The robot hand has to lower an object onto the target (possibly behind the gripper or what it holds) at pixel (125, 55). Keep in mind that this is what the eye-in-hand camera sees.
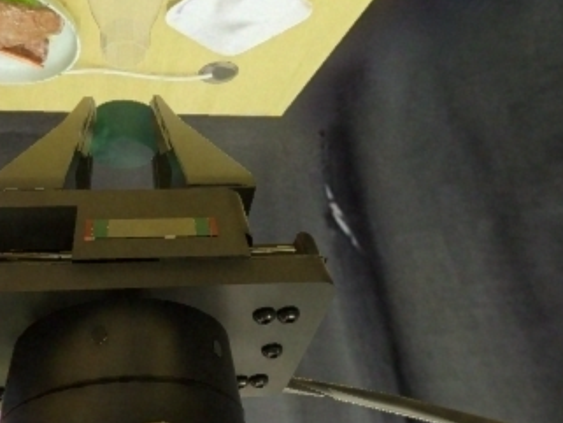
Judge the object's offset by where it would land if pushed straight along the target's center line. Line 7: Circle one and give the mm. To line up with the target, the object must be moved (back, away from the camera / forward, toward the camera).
Forward, toward the camera, 5 mm
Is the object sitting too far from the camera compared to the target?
Yes
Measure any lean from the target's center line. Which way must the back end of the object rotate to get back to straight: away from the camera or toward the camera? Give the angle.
Away from the camera, 4°
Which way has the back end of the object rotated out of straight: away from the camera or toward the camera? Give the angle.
Toward the camera, 4°
